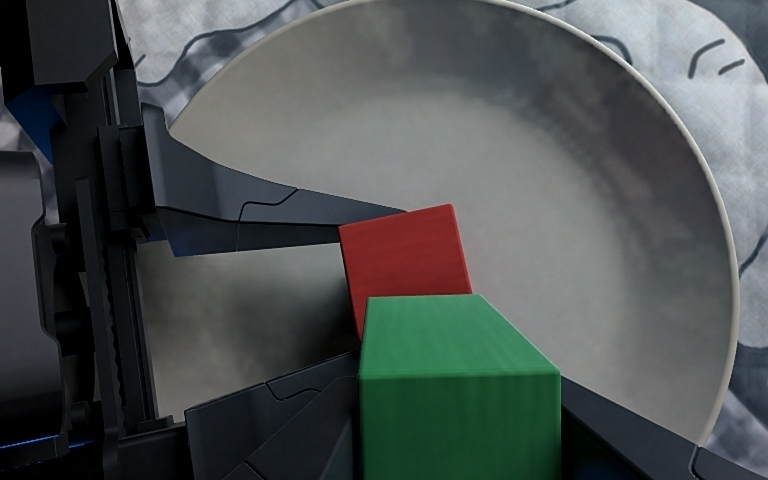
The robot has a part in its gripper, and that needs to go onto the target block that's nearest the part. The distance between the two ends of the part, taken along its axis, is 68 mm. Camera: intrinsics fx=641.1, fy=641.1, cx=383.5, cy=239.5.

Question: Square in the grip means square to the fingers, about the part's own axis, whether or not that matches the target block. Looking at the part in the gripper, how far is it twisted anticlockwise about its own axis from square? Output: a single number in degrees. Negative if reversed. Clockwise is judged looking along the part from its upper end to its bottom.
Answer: -1

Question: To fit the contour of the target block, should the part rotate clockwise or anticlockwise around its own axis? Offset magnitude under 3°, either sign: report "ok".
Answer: anticlockwise

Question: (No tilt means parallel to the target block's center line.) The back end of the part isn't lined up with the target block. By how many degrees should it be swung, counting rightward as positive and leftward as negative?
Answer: -5°

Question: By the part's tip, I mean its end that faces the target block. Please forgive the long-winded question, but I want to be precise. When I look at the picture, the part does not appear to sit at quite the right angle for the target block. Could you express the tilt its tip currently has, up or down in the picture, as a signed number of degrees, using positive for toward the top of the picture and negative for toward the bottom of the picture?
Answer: +12°

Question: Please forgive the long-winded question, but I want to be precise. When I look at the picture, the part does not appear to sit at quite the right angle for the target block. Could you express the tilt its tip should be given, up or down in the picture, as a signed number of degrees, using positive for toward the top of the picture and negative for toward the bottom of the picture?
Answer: -12°

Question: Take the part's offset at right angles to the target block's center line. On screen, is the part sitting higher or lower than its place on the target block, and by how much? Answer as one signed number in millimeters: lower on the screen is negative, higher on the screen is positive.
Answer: -20.6 mm
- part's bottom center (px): [425, 352]
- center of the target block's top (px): [405, 272]
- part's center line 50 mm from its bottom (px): [447, 426]
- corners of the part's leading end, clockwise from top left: [366, 296], [481, 293], [483, 408], [369, 411]
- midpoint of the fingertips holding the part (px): [436, 403]
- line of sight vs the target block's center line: 6°

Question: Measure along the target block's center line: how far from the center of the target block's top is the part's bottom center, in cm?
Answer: Unclear from nearly end-on: probably 0.00 to 1.40 cm. A side view would help.
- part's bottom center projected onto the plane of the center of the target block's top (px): [426, 351]
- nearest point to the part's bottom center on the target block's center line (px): [403, 268]
